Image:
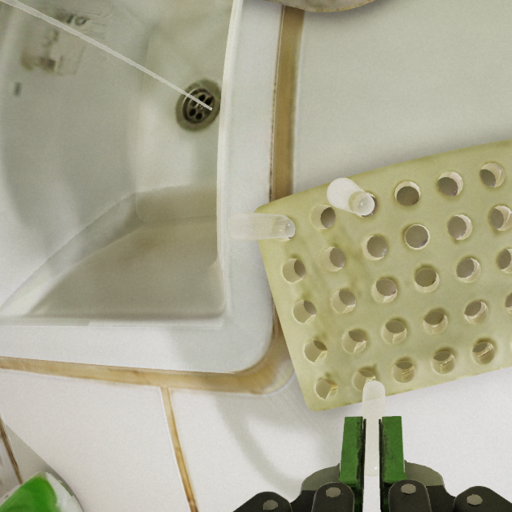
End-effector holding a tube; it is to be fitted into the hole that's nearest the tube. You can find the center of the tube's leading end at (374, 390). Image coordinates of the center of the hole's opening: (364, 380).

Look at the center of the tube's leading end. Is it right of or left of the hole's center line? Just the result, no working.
right
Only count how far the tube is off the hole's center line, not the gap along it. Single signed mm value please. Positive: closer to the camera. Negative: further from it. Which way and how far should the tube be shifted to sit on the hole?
2
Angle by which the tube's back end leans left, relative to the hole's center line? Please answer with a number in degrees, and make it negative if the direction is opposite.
-4
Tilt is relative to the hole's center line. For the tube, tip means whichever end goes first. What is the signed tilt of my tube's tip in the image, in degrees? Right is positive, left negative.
-4°
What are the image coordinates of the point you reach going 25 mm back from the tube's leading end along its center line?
(373, 411)
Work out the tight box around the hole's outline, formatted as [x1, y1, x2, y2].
[352, 369, 376, 391]
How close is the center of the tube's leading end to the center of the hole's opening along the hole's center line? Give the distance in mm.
3 mm
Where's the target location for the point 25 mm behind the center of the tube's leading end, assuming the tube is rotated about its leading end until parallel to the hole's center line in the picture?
(369, 411)
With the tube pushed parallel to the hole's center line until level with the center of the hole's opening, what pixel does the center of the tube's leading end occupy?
(374, 387)
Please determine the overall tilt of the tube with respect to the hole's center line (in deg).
4
